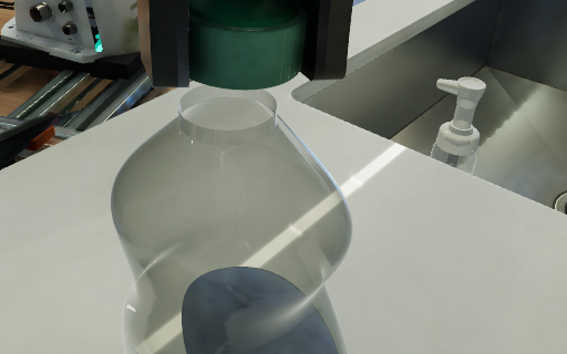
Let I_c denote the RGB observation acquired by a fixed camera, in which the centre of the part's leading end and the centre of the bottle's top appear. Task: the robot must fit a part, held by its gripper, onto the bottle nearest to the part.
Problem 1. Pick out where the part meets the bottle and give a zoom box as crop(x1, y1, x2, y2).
crop(160, 0, 450, 290)
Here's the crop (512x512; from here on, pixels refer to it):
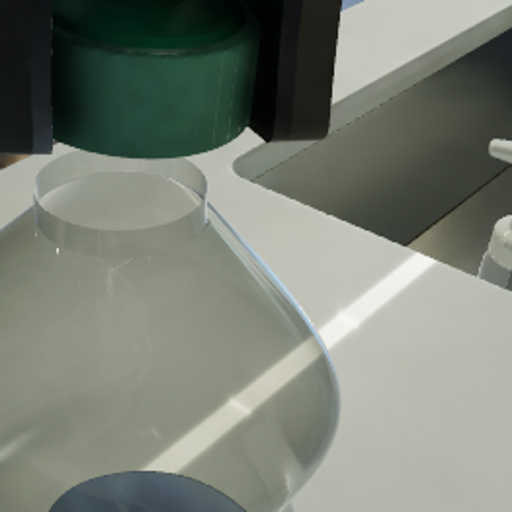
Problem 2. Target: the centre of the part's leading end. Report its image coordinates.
(132, 102)
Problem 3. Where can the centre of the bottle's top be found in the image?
(121, 212)
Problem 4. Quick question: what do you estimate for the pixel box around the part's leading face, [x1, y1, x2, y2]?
[11, 52, 249, 160]
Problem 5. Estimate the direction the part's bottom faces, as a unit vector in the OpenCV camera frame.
[-0.11, 0.80, 0.59]
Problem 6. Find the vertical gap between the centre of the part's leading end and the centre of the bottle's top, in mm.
17 mm
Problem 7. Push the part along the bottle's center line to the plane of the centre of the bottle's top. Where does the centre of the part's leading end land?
(134, 221)
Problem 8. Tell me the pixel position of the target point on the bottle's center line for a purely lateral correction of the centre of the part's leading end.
(118, 93)
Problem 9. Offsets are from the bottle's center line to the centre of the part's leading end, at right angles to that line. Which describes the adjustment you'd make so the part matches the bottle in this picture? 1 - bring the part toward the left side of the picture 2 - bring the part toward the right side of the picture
1
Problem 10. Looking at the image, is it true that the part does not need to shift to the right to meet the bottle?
Yes
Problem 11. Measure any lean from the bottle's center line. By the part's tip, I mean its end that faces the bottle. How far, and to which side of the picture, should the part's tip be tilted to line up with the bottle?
4° to the right
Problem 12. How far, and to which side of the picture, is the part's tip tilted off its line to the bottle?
4° to the left
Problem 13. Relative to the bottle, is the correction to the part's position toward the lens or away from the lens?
Away from the lens
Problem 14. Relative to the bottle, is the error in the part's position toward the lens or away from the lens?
Toward the lens
